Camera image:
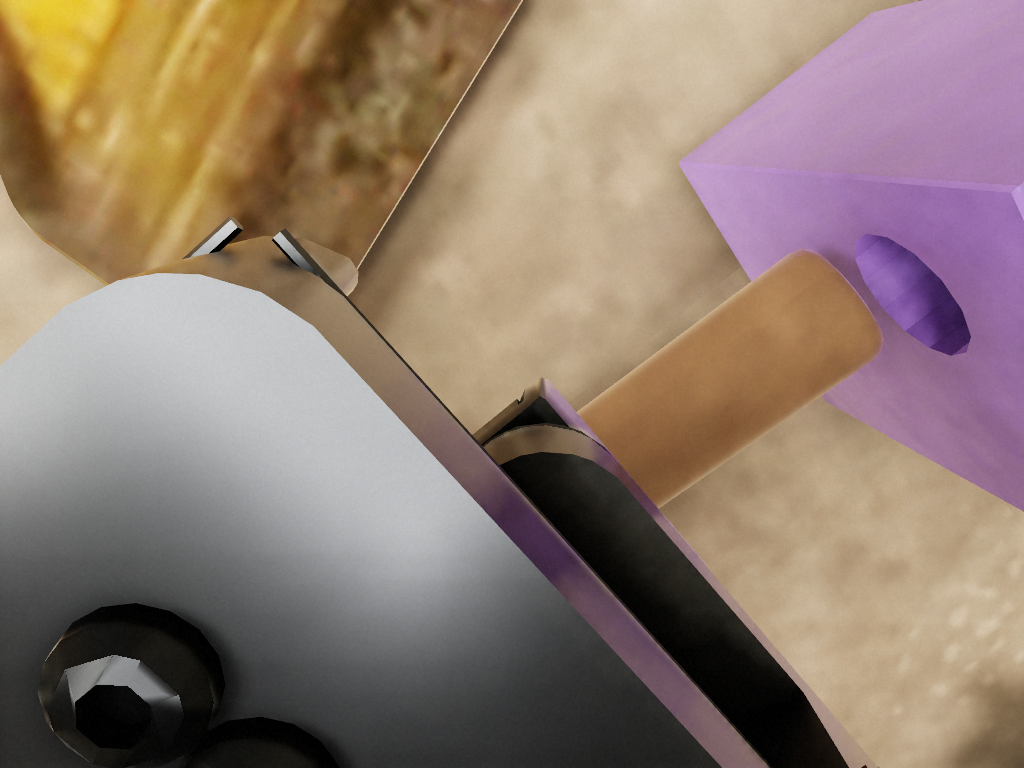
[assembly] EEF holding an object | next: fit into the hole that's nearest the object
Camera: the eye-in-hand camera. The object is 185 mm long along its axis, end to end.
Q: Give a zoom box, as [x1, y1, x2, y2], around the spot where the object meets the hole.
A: [414, 0, 1024, 610]
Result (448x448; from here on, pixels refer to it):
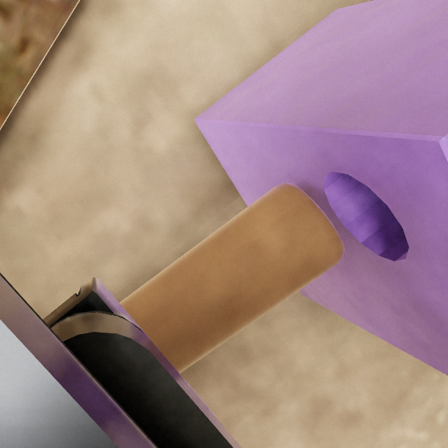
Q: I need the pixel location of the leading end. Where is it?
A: [319, 215]
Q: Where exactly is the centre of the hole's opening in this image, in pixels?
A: [363, 216]
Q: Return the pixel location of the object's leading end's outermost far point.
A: [314, 220]
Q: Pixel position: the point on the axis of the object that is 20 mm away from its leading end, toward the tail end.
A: [231, 277]
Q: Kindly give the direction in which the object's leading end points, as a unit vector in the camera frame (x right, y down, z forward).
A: [0.78, -0.59, -0.22]
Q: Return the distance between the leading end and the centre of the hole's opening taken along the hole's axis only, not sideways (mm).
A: 3.6
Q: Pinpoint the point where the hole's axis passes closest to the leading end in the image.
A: [347, 229]
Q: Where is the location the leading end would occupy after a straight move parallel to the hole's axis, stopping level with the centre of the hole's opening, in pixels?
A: [334, 203]
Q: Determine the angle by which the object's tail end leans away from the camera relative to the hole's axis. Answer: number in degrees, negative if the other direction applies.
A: 10.8
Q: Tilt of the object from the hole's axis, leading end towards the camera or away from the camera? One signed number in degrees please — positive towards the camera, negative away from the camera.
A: 10.8
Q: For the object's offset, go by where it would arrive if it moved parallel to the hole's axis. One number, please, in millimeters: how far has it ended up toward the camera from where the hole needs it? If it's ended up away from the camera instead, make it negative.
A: -6.0 mm
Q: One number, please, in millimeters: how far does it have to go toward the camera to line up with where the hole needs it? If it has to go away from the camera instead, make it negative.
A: +6.0 mm
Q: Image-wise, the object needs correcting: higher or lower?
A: Lower
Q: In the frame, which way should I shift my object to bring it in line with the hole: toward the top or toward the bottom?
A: bottom
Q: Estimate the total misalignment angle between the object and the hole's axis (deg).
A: 11.1
